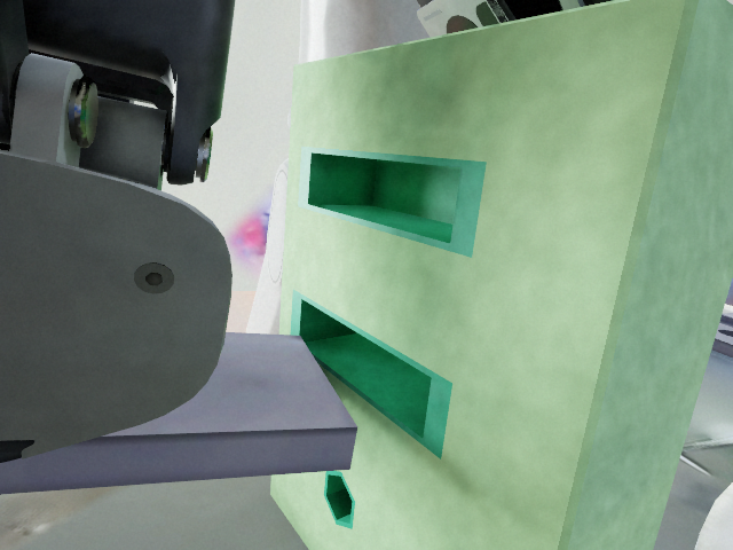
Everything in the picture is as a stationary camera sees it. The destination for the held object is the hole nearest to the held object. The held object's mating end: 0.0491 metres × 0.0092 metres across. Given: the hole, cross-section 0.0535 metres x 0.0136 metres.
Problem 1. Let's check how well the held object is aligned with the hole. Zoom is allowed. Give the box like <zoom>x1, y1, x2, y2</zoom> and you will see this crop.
<zoom>150, 180, 520, 550</zoom>
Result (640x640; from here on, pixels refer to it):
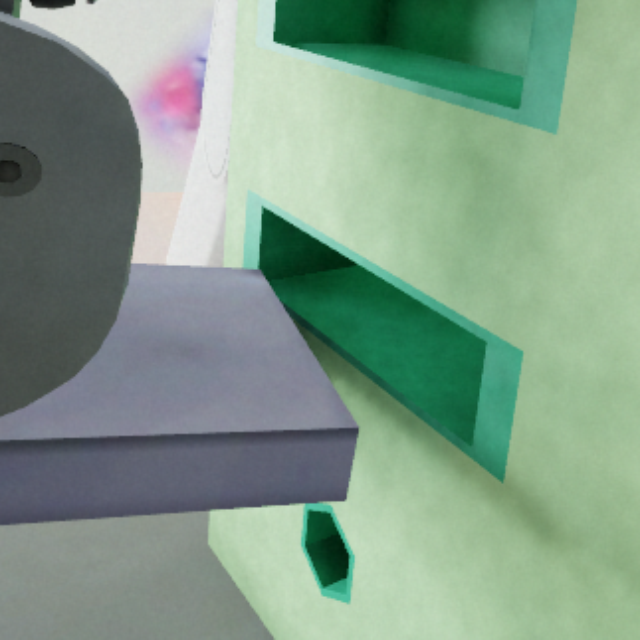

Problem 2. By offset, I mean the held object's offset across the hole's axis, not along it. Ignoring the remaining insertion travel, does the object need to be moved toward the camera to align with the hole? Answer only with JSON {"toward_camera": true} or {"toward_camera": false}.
{"toward_camera": true}

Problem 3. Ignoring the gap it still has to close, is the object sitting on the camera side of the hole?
No

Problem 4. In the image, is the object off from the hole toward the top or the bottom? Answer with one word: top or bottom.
bottom

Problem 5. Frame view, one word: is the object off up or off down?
down

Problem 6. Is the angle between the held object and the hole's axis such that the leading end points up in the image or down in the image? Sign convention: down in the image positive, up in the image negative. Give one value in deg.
12

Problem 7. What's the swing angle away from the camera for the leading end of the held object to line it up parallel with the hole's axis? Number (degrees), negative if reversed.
11

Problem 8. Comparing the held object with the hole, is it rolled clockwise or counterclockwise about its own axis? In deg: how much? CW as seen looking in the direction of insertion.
0°
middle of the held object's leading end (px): (294, 363)
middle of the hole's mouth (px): (349, 306)
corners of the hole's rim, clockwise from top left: (262, 205), (486, 342), (472, 447), (257, 282)
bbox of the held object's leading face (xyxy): [251, 268, 359, 500]
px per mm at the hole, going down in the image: 7.2
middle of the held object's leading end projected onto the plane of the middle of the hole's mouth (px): (342, 351)
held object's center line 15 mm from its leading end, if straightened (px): (192, 388)
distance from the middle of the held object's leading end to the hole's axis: 7.4 mm
